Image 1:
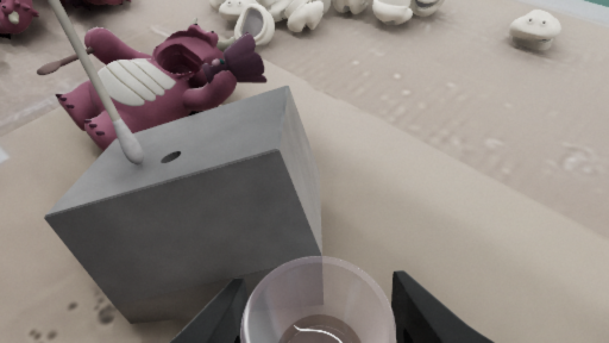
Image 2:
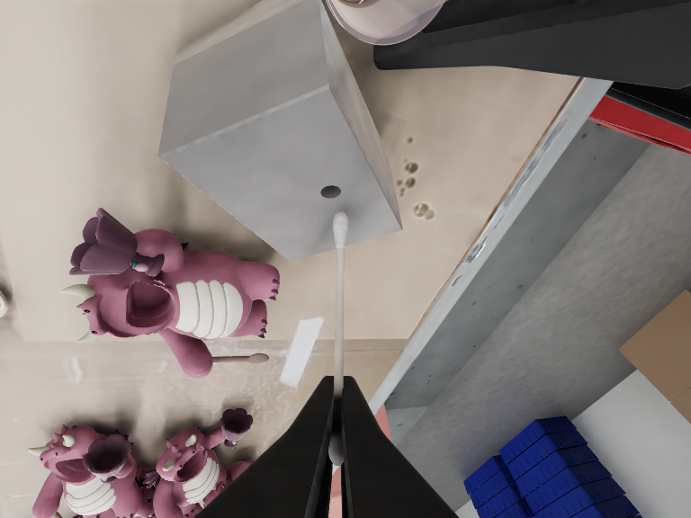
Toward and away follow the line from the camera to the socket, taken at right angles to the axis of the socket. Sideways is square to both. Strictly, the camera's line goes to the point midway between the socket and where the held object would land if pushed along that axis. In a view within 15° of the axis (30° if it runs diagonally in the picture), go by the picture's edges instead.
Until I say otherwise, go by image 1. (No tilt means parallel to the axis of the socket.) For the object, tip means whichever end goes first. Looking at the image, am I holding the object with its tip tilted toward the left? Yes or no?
Yes
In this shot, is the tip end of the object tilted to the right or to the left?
It's tilted to the left.
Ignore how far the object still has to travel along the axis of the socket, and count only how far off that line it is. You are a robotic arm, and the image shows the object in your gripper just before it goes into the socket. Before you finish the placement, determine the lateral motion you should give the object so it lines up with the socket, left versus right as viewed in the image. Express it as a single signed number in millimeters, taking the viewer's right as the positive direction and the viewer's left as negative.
+8.4 mm
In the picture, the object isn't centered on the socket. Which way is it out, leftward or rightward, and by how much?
Leftward, 8.4 mm
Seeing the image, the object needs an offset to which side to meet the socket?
The right
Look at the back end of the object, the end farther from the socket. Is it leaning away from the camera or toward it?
Away
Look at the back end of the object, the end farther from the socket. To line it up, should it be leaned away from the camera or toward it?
Toward it
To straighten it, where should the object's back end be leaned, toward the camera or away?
It should be leaned toward the camera.
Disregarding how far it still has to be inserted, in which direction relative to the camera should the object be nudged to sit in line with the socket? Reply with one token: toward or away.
toward
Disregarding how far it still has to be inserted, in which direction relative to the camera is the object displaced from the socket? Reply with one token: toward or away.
away
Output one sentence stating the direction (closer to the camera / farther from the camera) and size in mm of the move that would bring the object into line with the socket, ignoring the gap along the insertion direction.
Move it 6.0 mm closer to the camera.
